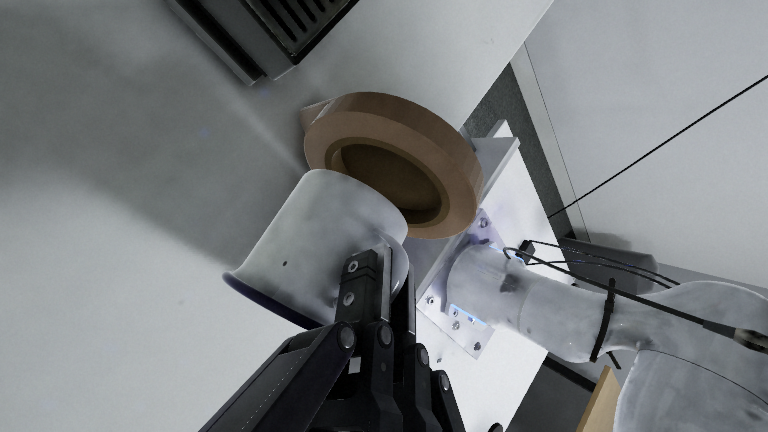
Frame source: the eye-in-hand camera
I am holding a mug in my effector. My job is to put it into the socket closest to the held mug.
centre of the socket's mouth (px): [384, 189]
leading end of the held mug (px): [358, 202]
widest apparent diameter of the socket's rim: 121 px
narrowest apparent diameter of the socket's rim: 63 px
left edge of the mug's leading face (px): [309, 175]
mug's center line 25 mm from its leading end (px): [340, 233]
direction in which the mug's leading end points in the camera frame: [0.44, -0.83, 0.33]
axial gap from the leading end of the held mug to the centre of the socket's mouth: 0.015 m
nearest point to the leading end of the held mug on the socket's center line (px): [375, 206]
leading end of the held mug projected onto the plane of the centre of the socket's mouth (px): [367, 186]

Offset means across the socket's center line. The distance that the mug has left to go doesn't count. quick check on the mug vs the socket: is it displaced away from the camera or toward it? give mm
away from the camera, 8 mm

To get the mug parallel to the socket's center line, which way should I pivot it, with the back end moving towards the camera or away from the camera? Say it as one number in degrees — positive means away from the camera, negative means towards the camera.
-7.0

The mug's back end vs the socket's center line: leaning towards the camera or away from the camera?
away

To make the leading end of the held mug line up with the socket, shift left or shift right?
right

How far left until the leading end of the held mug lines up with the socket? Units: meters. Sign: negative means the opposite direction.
-0.011
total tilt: 7.0 degrees
